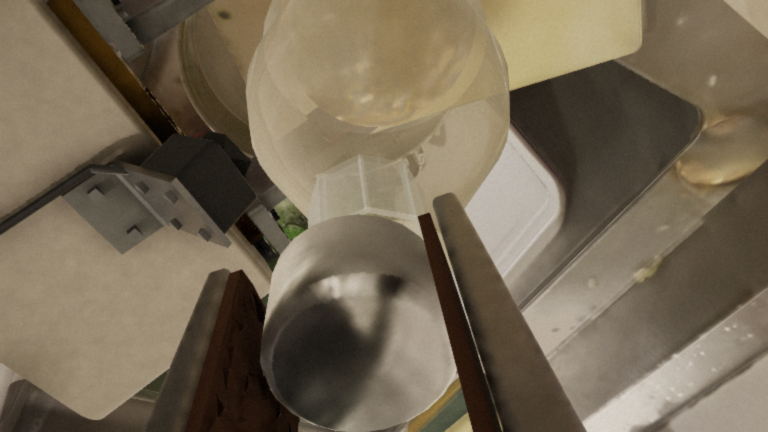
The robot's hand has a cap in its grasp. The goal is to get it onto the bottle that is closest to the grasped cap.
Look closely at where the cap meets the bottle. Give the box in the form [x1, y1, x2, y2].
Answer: [180, 102, 510, 432]
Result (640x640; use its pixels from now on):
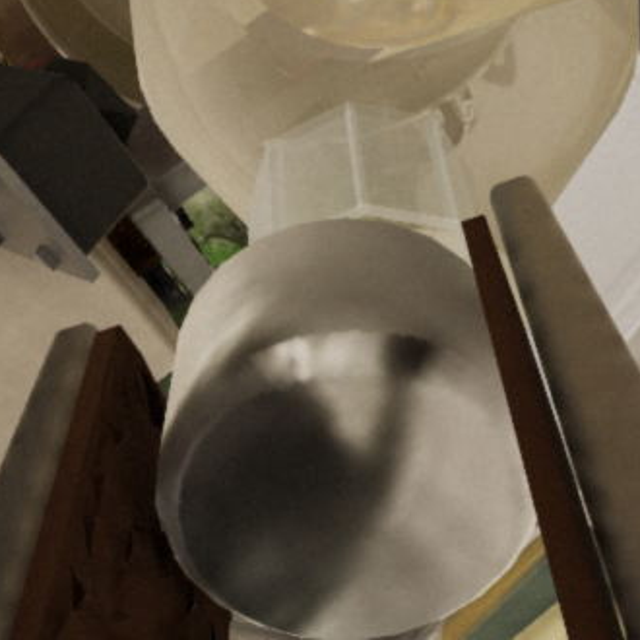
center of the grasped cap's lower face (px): [343, 366]
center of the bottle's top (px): [373, 298]
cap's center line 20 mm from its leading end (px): [352, 513]
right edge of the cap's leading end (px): [508, 349]
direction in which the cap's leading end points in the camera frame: [-0.07, -0.45, 0.89]
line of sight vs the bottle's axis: 45°
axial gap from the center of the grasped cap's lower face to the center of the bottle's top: 0.011 m
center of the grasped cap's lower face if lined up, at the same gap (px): [384, 382]
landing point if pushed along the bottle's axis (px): [336, 282]
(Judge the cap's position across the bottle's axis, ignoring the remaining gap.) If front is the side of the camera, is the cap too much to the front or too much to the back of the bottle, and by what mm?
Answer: Too much to the front, 3 mm.
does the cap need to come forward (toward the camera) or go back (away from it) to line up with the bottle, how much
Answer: back, 3 mm
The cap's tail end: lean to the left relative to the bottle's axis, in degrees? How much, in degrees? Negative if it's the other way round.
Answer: 1
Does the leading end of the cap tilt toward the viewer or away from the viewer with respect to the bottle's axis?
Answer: away
